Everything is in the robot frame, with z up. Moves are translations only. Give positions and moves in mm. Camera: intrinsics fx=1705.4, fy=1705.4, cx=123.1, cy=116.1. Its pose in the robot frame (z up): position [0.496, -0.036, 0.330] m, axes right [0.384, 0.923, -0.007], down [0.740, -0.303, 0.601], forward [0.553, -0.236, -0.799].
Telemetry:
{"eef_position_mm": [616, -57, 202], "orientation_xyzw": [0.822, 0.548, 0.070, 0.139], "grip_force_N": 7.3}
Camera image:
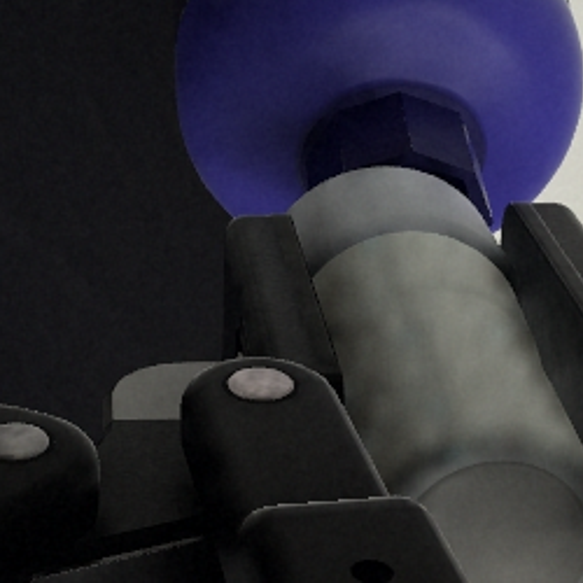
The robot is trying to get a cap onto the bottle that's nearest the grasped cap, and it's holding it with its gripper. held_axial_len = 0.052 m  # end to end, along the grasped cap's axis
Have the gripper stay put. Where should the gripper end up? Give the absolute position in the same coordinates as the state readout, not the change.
[616, -57, 202]
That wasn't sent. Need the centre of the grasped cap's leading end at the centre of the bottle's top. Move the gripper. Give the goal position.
[619, -54, 191]
